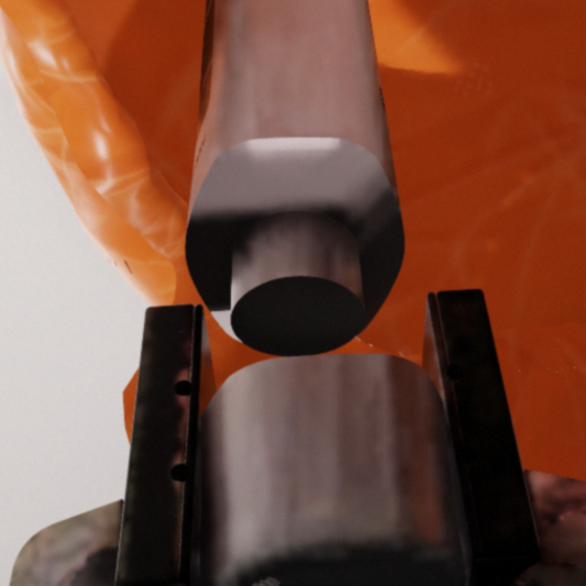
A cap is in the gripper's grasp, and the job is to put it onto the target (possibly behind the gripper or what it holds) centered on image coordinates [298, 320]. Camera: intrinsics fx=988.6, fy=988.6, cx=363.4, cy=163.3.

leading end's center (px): (322, 438)
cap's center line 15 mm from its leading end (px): (329, 562)
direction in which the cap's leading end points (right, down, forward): [-0.08, -0.79, 0.61]
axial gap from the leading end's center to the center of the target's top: 16.5 mm
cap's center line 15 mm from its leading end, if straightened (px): (327, 555)
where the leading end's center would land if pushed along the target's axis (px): (317, 331)

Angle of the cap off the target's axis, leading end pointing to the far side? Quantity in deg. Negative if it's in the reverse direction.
-8

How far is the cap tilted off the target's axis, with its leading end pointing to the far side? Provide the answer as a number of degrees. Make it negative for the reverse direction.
-8

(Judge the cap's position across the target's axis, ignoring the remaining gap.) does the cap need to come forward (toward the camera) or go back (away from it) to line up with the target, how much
forward, 2.7 mm

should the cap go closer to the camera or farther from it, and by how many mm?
closer to the camera, 2.7 mm

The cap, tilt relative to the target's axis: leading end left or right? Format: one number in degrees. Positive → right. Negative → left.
-1
